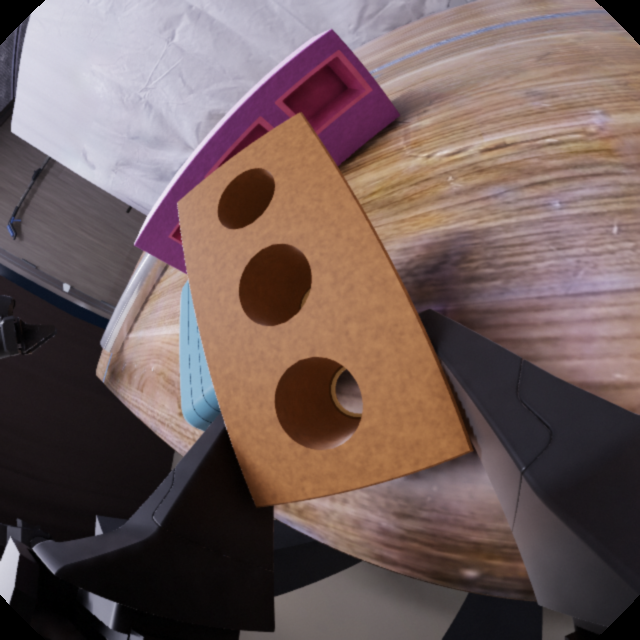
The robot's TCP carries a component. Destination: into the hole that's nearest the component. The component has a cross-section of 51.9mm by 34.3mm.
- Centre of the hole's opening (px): (251, 163)
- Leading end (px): (260, 181)
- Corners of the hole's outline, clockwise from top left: (258, 123), (292, 152), (245, 200), (210, 175)
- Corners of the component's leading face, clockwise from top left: (176, 202), (300, 110), (338, 170), (234, 235)
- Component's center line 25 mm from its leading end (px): (279, 233)
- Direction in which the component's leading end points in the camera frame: [-0.35, -0.89, 0.28]
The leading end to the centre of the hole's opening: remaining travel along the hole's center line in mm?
Can't tell exactly from this far: about 109 to 133 mm. A closer look would help.
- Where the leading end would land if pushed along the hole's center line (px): (245, 131)
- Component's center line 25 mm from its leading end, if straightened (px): (268, 209)
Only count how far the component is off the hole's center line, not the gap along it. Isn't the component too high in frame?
Yes
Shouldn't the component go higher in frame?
No
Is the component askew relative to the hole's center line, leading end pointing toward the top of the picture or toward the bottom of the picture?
Up
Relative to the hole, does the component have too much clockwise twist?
Yes.
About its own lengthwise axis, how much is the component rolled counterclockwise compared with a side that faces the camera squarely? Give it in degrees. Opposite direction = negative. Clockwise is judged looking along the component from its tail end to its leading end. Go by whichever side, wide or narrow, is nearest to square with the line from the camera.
19
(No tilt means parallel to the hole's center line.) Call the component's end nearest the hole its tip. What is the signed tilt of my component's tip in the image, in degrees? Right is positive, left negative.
-6°
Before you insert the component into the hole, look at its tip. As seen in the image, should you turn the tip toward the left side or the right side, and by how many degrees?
The right side, 6 degrees
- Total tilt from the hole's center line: 24°
